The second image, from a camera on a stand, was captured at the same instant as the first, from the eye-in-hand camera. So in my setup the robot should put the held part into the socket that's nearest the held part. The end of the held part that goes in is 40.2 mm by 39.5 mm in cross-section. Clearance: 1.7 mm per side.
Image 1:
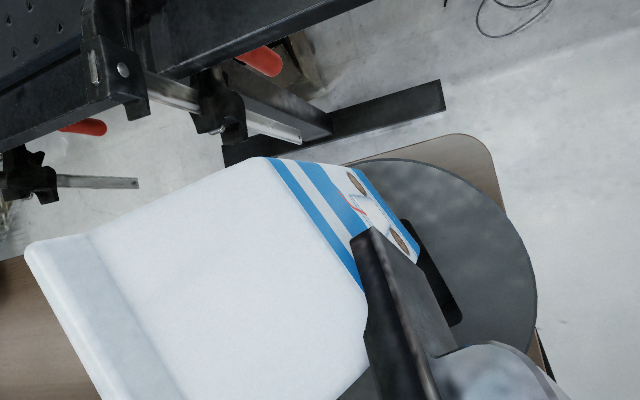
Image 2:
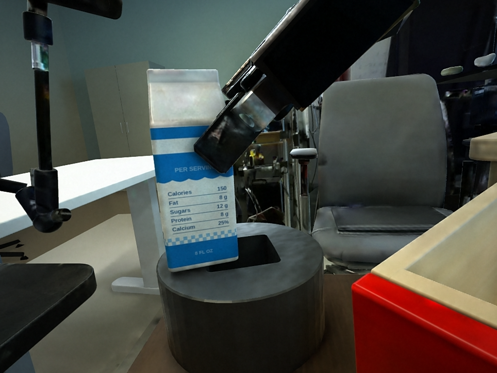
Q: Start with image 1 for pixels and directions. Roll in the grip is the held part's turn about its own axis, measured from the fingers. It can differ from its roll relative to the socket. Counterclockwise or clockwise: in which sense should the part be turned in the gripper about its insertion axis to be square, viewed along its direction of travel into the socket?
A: Clockwise
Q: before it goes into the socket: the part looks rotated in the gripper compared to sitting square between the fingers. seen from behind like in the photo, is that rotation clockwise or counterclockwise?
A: counterclockwise
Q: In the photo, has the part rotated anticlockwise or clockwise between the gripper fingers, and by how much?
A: It has rotated 4° anticlockwise between the fingers.
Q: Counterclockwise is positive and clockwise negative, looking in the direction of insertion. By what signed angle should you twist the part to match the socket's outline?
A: -8°
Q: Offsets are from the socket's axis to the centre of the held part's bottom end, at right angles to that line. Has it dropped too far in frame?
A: No
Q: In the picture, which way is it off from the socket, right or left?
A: left
